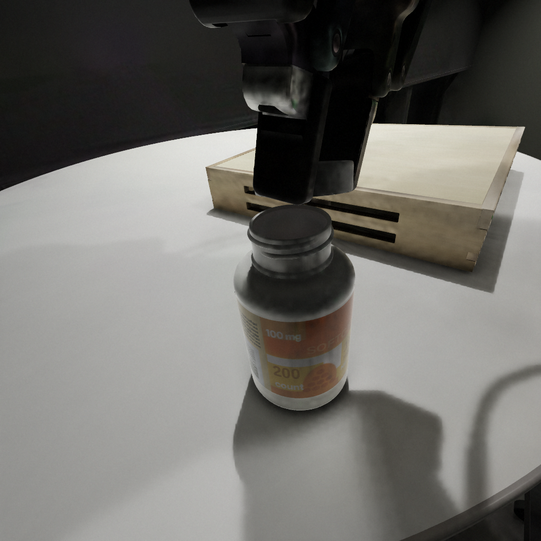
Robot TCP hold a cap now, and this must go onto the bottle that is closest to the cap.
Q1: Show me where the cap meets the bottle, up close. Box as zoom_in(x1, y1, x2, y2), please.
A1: zoom_in(210, 100, 420, 310)
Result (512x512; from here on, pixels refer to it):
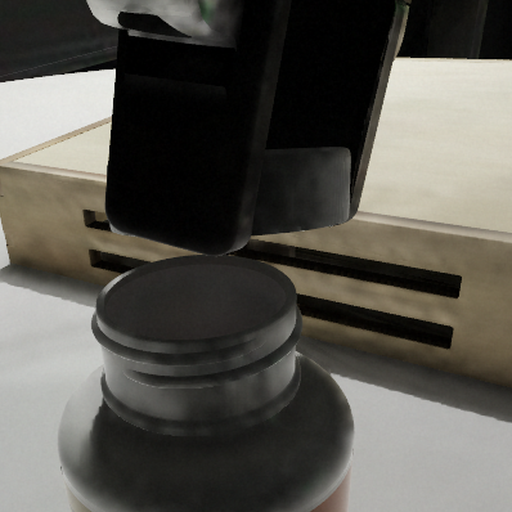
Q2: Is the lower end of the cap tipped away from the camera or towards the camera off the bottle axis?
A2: towards
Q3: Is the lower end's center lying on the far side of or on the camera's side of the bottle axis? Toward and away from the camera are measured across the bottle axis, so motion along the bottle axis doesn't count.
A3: far side
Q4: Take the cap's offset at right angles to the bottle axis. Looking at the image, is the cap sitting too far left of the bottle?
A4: No
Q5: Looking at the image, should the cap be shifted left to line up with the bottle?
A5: Yes
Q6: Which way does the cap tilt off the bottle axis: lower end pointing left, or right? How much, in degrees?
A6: 1° left
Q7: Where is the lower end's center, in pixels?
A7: (227, 222)
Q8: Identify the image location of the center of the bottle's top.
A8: (194, 293)
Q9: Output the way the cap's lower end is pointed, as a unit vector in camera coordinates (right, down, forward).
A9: [0.06, 0.93, 0.35]
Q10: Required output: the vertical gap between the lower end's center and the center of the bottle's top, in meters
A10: 0.0098
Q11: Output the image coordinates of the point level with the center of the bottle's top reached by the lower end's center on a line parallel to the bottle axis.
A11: (229, 275)
